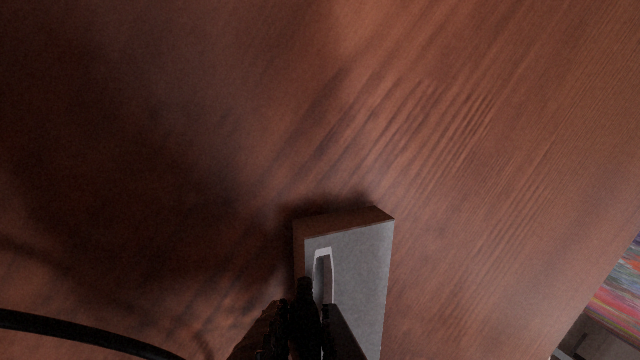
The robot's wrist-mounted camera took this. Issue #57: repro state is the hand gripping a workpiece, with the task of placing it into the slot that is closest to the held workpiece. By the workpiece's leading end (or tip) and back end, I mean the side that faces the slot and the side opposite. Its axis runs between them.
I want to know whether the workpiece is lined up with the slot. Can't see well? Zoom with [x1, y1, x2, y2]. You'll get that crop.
[210, 190, 380, 360]
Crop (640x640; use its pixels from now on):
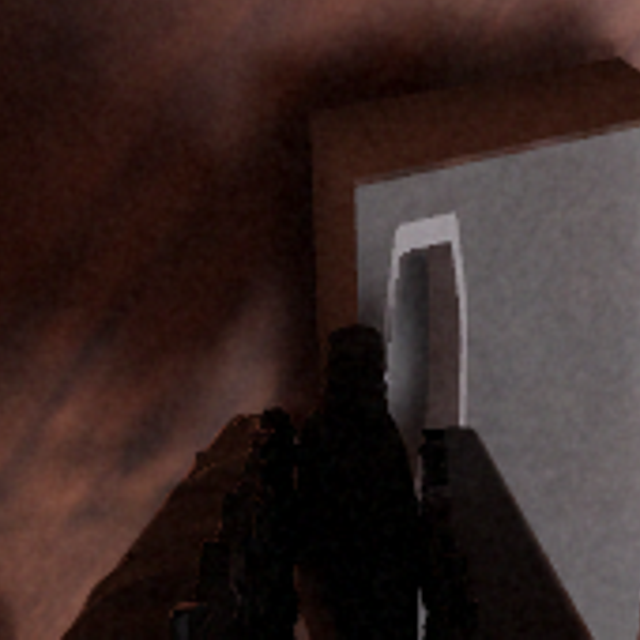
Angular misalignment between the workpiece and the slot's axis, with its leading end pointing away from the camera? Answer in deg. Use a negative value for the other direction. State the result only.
10
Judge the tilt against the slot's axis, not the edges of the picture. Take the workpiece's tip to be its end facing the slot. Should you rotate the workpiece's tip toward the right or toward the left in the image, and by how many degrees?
Toward the right, 4°
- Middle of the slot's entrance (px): [425, 413]
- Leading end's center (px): [331, 498]
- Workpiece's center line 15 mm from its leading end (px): [381, 610]
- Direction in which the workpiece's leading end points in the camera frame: [-0.38, -0.11, 0.92]
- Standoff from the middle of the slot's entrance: 4.2 mm
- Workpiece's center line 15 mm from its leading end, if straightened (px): [380, 635]
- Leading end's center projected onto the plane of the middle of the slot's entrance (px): [319, 466]
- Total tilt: 10°
